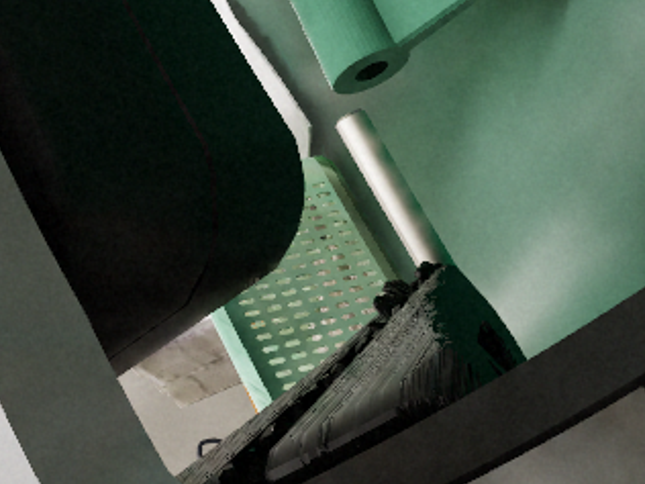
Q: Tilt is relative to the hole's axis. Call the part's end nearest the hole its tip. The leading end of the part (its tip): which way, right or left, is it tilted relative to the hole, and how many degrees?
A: Left, 3°
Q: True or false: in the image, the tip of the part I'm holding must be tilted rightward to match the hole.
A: True
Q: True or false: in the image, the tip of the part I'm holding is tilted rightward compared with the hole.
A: False
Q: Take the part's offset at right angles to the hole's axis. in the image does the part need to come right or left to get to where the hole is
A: right
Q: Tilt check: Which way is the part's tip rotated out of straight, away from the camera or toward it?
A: The tip is rotated 11° toward the camera.
